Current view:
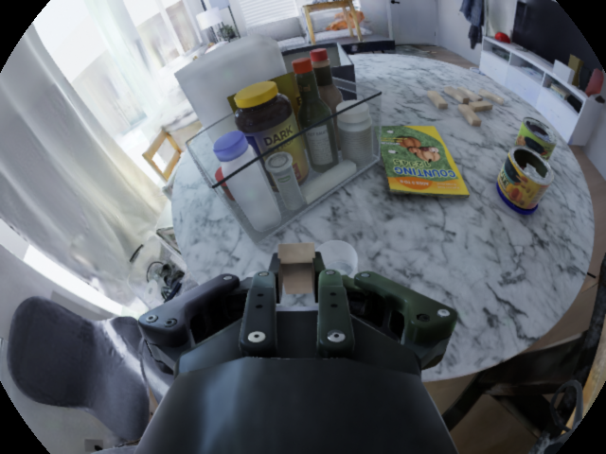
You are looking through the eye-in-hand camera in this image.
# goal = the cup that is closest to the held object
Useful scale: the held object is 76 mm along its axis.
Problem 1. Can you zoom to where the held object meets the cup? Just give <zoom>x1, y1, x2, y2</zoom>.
<zoom>220, 190, 430, 400</zoom>
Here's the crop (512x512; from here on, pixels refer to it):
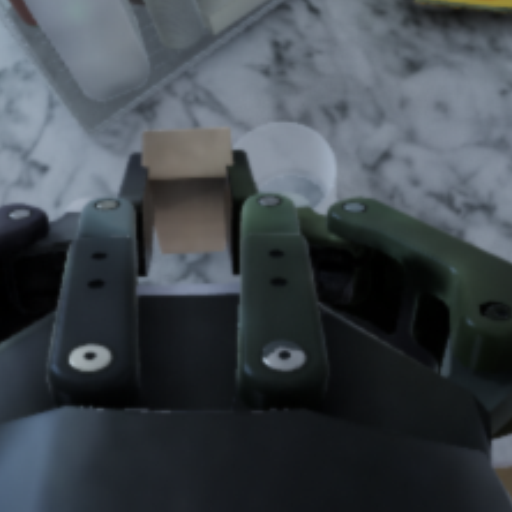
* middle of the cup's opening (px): (280, 169)
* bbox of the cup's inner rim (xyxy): [227, 124, 333, 220]
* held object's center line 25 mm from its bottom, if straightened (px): (176, 211)
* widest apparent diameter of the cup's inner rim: 107 px
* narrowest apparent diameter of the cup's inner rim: 95 px
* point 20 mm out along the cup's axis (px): (275, 147)
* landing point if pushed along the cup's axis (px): (196, 240)
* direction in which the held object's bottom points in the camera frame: [0.00, 0.52, 0.85]
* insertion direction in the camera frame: [0.21, 0.56, 0.80]
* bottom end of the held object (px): (192, 234)
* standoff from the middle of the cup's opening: 7 mm
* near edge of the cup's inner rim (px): (301, 215)
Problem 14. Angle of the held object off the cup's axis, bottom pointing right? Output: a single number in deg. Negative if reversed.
-10
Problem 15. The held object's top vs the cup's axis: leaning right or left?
right
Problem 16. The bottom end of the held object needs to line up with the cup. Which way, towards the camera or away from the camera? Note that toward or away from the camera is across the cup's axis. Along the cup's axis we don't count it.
away
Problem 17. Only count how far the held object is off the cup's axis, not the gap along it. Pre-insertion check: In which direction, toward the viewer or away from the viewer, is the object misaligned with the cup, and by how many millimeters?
Toward the viewer, 15 mm
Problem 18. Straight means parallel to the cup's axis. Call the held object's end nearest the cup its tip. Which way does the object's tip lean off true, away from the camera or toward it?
Away
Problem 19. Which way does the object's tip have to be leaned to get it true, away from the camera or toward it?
Toward
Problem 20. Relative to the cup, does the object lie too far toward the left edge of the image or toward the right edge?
It lies too far toward the left edge.
